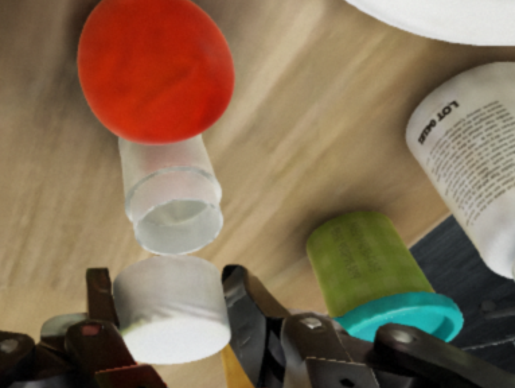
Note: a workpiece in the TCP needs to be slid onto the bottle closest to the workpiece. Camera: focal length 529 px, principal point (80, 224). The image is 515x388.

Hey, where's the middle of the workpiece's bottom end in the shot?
(165, 283)

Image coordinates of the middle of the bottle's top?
(178, 229)

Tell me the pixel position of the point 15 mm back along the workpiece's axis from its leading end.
(172, 328)

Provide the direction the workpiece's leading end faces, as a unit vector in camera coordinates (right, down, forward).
[-0.03, -0.81, 0.59]

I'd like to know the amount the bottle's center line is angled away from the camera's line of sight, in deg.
51

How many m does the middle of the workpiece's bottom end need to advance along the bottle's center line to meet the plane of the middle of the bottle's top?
0.021 m

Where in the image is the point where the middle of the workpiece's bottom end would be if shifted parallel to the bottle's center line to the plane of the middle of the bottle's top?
(156, 230)

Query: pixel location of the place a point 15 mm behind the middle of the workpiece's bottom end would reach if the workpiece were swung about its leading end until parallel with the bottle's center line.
(173, 326)

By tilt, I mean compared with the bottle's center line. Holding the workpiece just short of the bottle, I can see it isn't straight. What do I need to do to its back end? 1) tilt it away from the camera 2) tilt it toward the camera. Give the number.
2

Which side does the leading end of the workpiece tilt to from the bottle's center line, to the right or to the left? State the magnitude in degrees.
1 degree right
